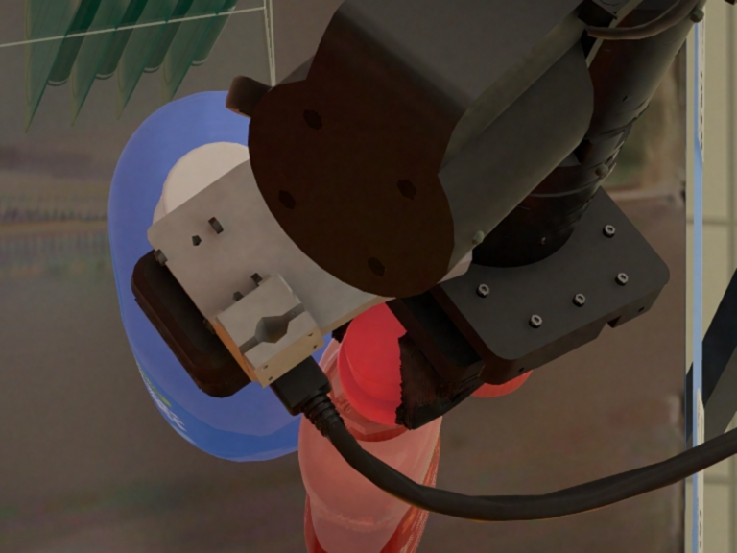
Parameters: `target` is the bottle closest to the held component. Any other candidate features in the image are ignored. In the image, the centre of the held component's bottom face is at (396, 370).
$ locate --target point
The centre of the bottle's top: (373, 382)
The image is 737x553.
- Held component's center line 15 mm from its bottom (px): (392, 354)
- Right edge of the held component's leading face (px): (454, 370)
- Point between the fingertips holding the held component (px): (388, 374)
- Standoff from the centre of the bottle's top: 3.7 mm
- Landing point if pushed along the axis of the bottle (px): (396, 374)
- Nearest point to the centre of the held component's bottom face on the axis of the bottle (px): (373, 379)
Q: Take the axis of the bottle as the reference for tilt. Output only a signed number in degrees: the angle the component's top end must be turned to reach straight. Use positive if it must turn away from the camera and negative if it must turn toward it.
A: -2
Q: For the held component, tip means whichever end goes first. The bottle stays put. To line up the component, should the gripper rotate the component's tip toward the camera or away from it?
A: Rotate the tip 2° away from the camera.
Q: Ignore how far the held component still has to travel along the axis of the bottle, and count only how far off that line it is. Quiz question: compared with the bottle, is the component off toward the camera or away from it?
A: Away from it
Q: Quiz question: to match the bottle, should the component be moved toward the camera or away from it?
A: Toward it
